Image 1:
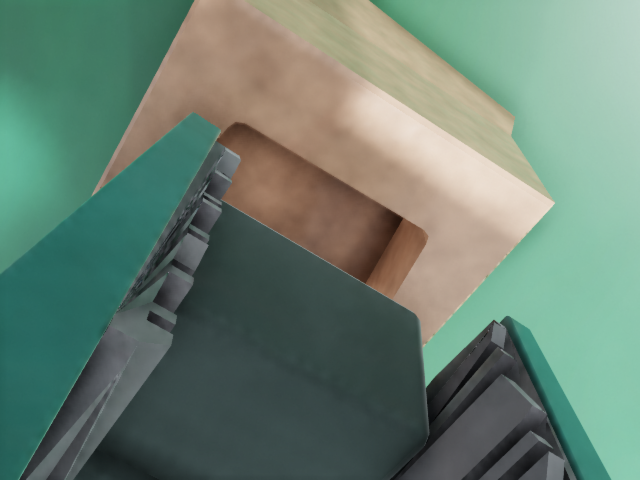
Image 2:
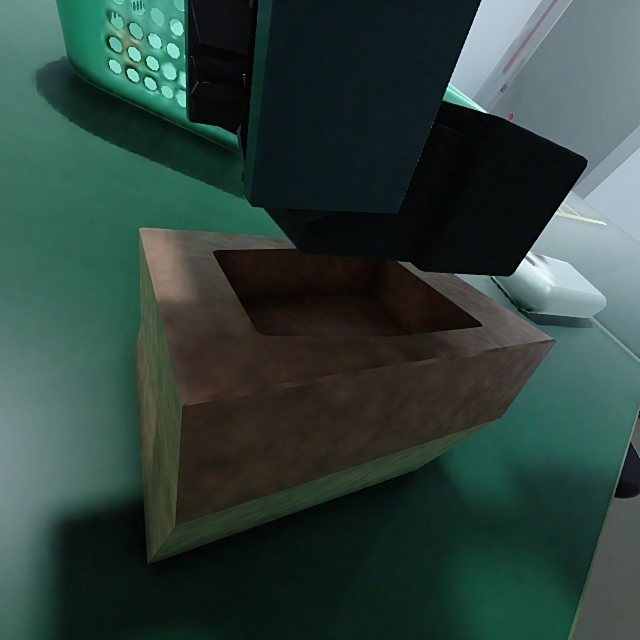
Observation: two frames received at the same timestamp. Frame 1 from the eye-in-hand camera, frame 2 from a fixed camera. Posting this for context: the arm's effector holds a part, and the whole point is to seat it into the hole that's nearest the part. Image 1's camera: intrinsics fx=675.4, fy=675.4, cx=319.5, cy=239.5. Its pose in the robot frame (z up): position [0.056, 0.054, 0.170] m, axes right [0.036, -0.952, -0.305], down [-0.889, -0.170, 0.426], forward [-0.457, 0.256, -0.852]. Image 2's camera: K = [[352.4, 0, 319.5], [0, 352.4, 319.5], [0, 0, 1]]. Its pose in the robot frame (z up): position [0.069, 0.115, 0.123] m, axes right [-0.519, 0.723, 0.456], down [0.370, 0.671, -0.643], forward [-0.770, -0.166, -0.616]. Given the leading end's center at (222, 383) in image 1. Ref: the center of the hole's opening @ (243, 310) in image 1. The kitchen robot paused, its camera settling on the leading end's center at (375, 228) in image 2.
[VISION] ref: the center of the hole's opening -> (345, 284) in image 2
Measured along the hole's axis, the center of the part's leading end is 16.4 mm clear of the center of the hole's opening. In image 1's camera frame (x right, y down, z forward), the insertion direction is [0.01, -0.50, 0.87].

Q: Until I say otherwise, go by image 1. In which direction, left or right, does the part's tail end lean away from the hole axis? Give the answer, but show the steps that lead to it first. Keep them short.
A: Leading end at (222, 383)
20 mm back along its center line: (193, 477)
If it were straight, that would be at (203, 478)
The difference has a component of 10.2 px left
At about 7.06 px/mm, that's 10.2 / 7.06 = 1.4 mm
Its tail end leans asin(1.4 / 20) = 4° that way, so its leading end points right
=> left
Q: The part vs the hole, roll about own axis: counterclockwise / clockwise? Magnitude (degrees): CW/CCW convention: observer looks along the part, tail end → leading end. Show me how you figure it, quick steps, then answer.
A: Across its leading end, its midline runs from (98, 317) to (336, 442)
Matched to the hole, that would run from (98, 317) to (336, 443)
So it's rolled about 0°
=> 0 deg
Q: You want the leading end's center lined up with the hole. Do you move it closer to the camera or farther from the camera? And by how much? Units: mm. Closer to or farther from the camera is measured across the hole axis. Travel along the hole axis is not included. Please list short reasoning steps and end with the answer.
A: Image 1: leading end at (222, 383), hole at (243, 310)
Image 2: leading end at (375, 228), hole at (345, 284)
Let g be the gap along the axis, d the offset away from image 1's camera, and s the offset to the right in image 1
s ≈ -1.3 mm
In image 1 it looks 12.5 mm out along the axis: 0.59 g + 0.81 d + 0.01 s = 12.5
In image 2 it looks 16.0 mm out along the axis: 0.92 g + 0.34 d + 0.2 s = 16.0
Solving: g = 16.4 mm, d = 3.5 mm
=> closer, 3.5 mm
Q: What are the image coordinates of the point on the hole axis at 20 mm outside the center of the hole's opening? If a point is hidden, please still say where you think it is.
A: (230, 383)
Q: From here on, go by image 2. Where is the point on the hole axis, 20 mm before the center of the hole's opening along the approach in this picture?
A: (368, 213)
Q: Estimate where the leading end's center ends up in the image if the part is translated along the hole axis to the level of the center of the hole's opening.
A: (356, 284)
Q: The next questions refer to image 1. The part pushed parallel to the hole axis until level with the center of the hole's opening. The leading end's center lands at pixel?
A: (234, 324)
